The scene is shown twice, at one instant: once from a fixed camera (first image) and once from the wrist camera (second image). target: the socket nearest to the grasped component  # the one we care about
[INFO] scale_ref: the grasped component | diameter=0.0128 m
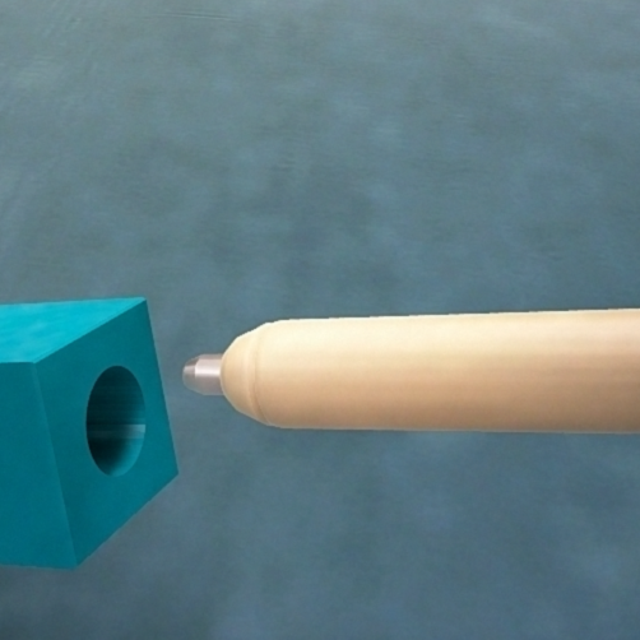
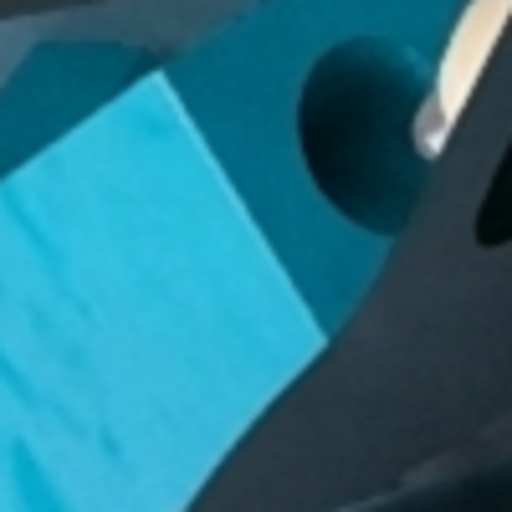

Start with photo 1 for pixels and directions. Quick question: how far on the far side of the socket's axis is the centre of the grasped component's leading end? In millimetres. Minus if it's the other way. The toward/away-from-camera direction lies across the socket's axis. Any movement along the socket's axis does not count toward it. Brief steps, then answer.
Photo 1: leading end at (187, 374), socket at (117, 420)
Photo 2: leading end at (431, 137), socket at (385, 133)
Let g be the gap along the axis, d the offset away from photo 1's camera, and s the offset downward in photo 1
s ≈ -5.7 mm
In photo 1 it looks 8.5 mm out along the axis: 0.84 g + 0.54 d + 0.01 s = 8.5
In photo 2 it looks 1.8 mm across the axis (down is positive): -0.96 d + 0.27 s = 1.8
Solving: g = 12.4 mm, d = -3.5 mm
Answer: -3.5

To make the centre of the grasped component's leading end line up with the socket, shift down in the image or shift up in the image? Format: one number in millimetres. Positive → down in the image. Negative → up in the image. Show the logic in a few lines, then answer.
Leading end at (187, 374), socket at (117, 420)
Gap along the axis ≈ 12.4 mm
Pushed straight in, it lands at (103, 376)
Its miss has a component of 44.6 px up in the image
Scale that way ≈ 7.77 px/mm
Offset = 44.6 / 7.77 = 5.7 mm
Answer: 5.7

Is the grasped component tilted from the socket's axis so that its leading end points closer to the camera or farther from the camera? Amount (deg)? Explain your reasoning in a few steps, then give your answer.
If it were straight, the grasped component would be seen about 61° from end-on
It's seen about 61° from end-on
Its rear end leans 61 - 61 = 0°
Answer: 0°
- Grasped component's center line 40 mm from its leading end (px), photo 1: (510, 372)
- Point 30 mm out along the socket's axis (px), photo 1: (330, 421)
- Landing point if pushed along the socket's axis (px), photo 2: (332, 196)
